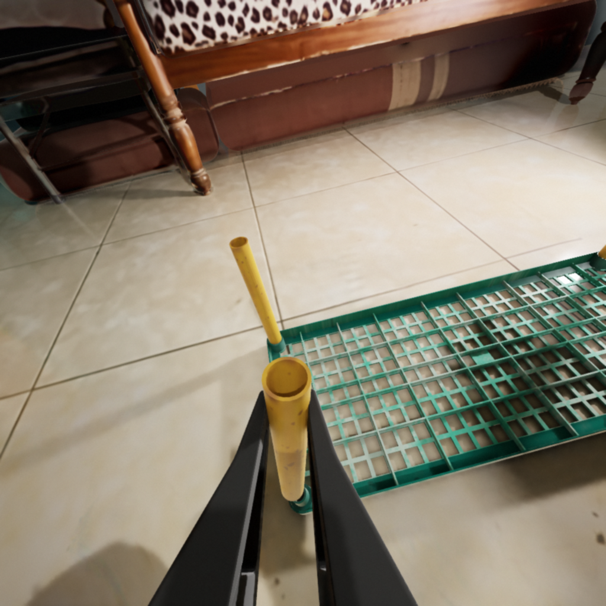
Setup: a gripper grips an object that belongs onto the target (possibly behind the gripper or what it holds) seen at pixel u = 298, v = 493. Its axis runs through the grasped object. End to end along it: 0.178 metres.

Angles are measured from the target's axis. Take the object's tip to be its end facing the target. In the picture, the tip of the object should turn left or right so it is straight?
right
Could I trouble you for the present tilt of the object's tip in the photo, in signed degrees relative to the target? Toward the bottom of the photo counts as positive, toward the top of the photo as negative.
+4.5°
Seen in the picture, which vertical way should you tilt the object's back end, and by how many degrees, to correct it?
Down, 4.5°
